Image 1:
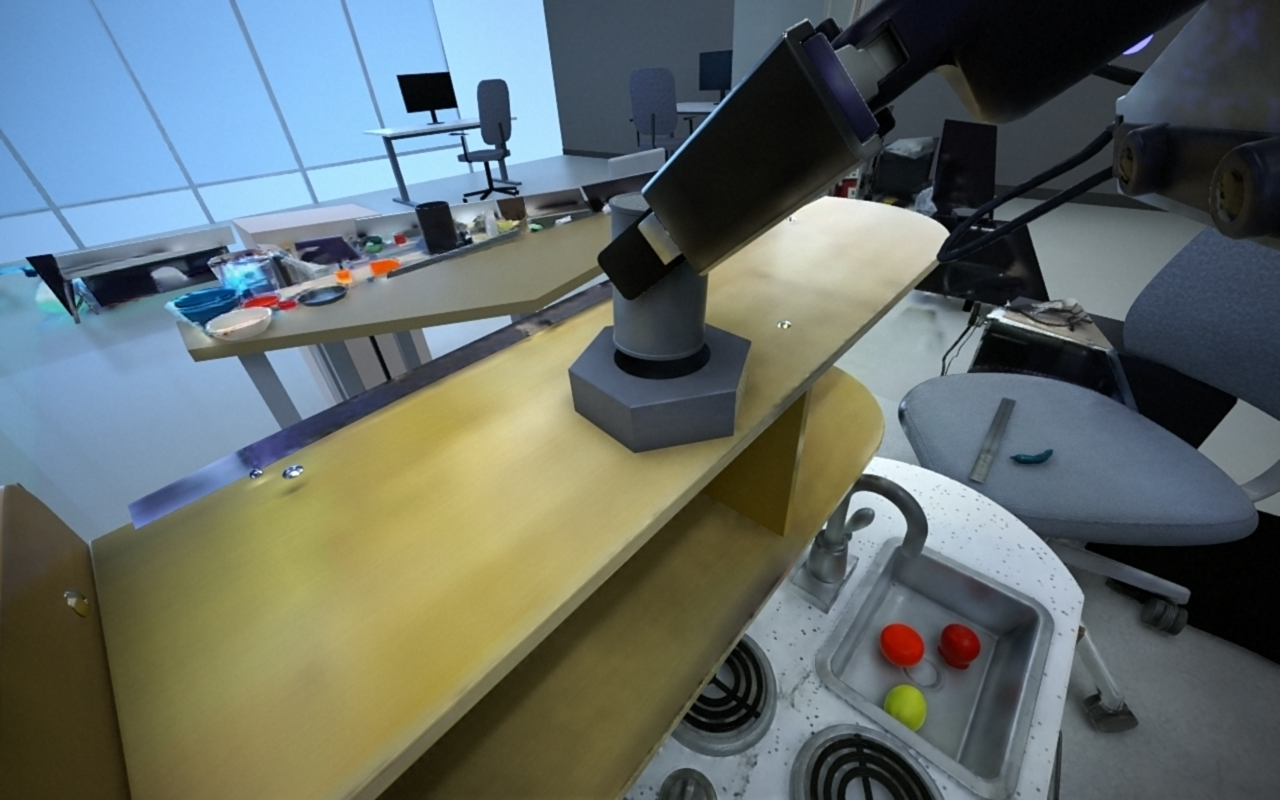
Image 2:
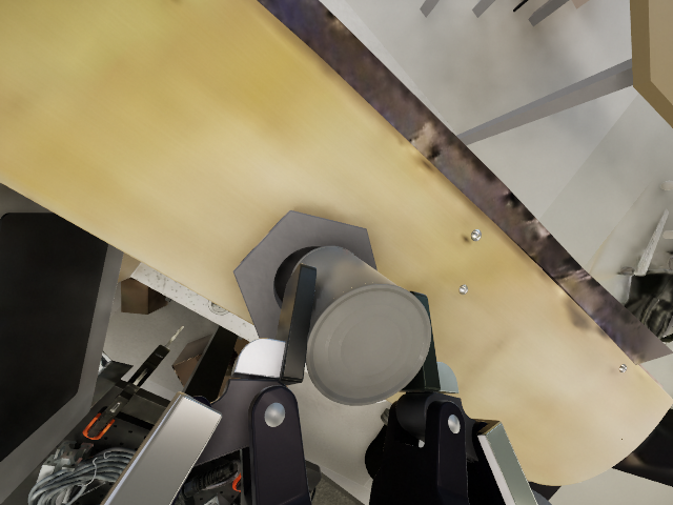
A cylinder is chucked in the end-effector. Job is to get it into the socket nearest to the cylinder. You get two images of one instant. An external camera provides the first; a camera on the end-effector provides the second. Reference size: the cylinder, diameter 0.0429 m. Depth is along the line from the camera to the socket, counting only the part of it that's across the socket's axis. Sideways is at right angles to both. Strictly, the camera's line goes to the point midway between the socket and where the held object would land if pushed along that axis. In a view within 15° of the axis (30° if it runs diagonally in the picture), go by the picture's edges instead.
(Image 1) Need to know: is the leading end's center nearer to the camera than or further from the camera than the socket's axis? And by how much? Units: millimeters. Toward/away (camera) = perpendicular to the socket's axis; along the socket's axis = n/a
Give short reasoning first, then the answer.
Image 1: leading end at (658, 339), socket at (661, 353)
Image 2: leading end at (328, 283), socket at (314, 286)
Let g be the gap along the axis, d the offset away from image 1's camera, and s the offset to the right in image 1
s ≈ -1.2 mm
In image 1 it looks 6.8 mm out along the axis: 0.87 g + 0.49 d = 6.8
In image 2 it looks 7.5 mm across the axis (right is positive): 0.95 d - 0.33 s = 7.5
Solving: g = 3.6 mm, d = 7.5 mm
Final answer: 7.5 mm further

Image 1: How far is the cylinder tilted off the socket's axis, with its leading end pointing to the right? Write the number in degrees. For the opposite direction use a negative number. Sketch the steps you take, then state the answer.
Leading end at (658, 339)
20 mm back along its center line: (659, 298)
If it were straight, that would be at (656, 299)
The difference has a component of 2.7 px to the right
At about 2.23 px/mm, that's 2.7 / 2.23 = 1.2 mm
Its tail end leans asin(1.2 / 20) = 3° that way, so its leading end points to the left
Final answer: -3

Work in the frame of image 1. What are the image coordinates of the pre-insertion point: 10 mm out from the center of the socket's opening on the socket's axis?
(661, 334)

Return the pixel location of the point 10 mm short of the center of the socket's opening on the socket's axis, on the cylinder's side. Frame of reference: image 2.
(317, 291)

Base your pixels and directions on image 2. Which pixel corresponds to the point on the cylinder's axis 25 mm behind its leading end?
(341, 302)

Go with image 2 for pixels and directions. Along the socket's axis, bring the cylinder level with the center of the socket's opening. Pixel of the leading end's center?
(327, 282)

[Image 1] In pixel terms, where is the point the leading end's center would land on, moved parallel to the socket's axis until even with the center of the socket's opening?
(659, 346)
